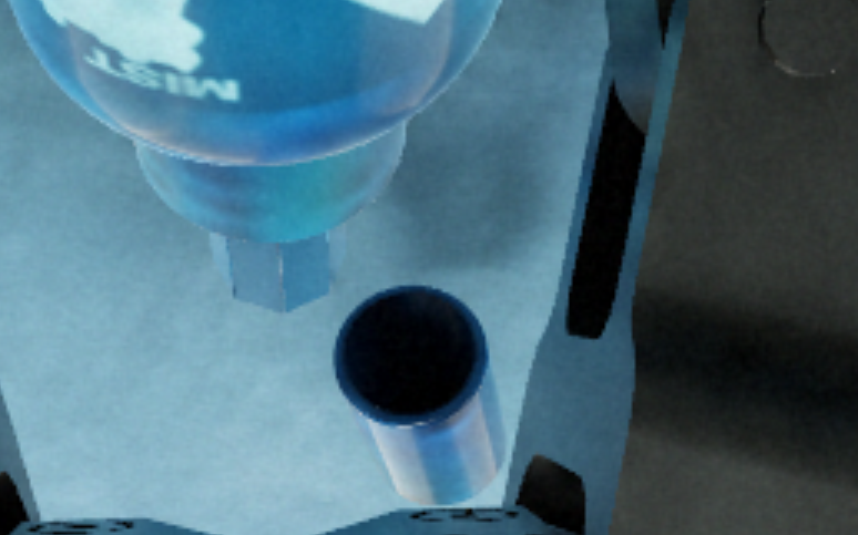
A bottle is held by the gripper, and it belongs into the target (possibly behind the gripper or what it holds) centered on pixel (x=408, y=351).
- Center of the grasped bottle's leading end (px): (279, 253)
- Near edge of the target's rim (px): (431, 409)
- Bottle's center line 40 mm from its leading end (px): (260, 25)
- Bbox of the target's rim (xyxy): [343, 292, 474, 413]
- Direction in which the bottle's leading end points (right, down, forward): [0.11, 0.63, 0.77]
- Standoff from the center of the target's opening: 30.9 mm
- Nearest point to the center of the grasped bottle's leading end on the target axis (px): (363, 215)
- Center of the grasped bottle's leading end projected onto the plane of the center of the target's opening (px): (333, 384)

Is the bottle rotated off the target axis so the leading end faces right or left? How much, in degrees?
Left, 9 deg

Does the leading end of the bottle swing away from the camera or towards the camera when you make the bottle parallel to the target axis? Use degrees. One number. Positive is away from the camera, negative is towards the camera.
-3

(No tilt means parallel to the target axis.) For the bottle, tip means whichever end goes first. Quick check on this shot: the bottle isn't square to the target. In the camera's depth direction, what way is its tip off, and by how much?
Away from the camera, 3°

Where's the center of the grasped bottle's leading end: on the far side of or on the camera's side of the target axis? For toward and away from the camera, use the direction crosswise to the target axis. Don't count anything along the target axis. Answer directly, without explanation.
Camera's side

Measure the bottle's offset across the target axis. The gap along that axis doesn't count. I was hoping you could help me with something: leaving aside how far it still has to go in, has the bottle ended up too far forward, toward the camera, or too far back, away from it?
forward
